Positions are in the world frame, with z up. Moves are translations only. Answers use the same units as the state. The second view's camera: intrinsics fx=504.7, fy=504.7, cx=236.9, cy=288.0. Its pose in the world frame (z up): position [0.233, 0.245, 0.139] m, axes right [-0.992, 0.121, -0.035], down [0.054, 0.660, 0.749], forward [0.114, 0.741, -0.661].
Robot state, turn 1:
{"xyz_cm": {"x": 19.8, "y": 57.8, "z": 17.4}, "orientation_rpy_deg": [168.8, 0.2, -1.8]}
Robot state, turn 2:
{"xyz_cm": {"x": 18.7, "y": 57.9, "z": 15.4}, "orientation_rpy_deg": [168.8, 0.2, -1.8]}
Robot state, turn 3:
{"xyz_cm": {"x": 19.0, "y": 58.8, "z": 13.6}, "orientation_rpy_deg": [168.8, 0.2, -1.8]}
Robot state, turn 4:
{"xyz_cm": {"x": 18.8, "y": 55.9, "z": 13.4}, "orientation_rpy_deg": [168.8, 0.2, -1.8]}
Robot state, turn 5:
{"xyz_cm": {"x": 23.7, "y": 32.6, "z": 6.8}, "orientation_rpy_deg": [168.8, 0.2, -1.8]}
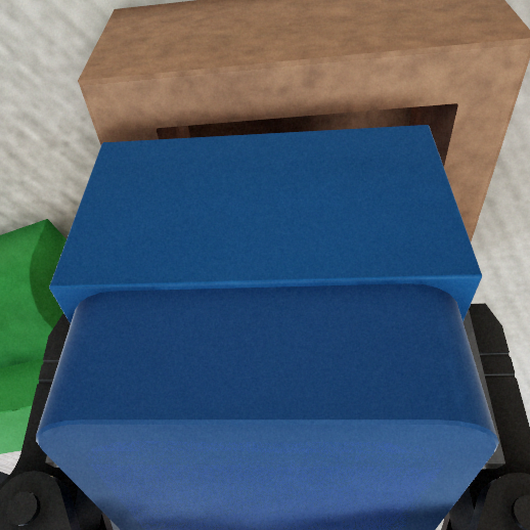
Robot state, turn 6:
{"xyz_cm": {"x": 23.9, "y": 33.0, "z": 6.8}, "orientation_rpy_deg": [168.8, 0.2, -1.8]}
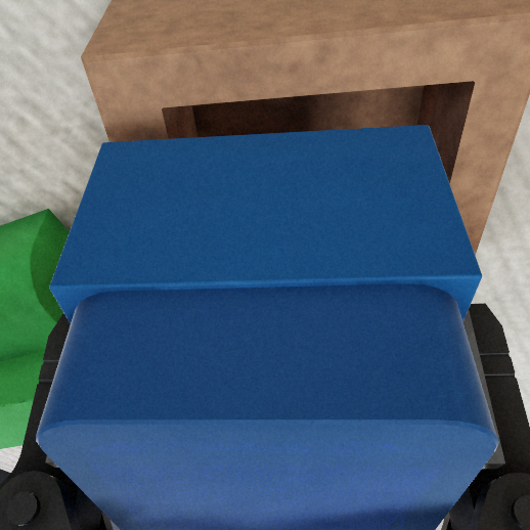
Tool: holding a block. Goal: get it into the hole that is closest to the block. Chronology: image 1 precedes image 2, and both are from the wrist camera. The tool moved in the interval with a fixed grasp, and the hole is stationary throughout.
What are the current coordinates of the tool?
{"x": 23.9, "y": 33.0, "z": 6.8}
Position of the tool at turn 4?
{"x": 18.8, "y": 55.9, "z": 13.4}
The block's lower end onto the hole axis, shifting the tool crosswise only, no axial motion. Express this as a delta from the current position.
{"x": -1.2, "y": 0.1, "z": 0.0}
